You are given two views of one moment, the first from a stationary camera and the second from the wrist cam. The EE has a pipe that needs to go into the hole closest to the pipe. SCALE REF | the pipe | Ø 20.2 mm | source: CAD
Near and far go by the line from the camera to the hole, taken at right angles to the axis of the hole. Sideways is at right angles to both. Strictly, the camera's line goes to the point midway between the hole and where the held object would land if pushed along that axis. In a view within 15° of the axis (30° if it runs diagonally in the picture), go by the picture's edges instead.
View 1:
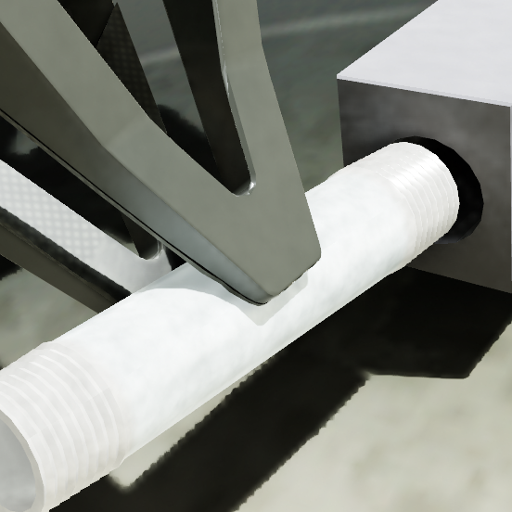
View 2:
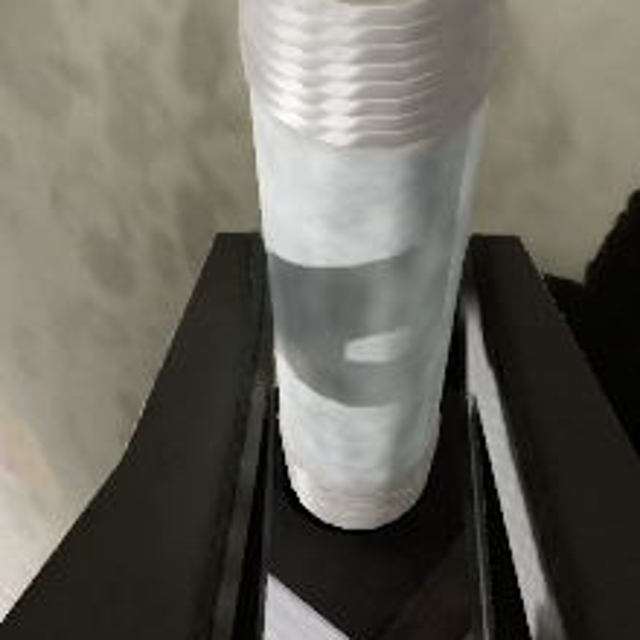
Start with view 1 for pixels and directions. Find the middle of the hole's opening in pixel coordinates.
(427, 191)
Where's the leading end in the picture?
(412, 191)
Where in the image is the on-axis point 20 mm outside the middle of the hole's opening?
(371, 242)
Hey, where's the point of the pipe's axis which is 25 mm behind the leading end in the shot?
(330, 244)
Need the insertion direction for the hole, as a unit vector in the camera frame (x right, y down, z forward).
[0.63, -0.45, 0.63]
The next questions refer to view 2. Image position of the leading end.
(358, 460)
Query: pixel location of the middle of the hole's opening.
(354, 459)
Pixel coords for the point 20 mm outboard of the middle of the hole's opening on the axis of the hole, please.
(355, 382)
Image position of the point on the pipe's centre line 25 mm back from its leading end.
(360, 379)
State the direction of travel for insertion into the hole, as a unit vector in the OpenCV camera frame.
[0.01, 0.64, 0.77]
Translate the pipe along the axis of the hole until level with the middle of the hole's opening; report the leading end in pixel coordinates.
(358, 470)
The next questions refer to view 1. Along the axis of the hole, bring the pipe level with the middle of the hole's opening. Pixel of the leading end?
(420, 184)
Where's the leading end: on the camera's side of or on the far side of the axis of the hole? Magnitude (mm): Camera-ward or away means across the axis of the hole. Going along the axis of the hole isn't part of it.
0 mm
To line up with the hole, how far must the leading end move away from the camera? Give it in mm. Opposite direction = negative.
0
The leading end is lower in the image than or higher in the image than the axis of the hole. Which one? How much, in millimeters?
2 mm higher
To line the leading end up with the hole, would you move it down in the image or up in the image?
Down
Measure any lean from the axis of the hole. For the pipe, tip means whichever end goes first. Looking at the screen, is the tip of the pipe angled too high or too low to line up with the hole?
Too low
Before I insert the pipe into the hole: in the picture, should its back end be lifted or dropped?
Dropped
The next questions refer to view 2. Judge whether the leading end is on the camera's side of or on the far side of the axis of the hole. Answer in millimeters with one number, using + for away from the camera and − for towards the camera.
-2
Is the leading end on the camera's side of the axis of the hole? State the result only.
Yes
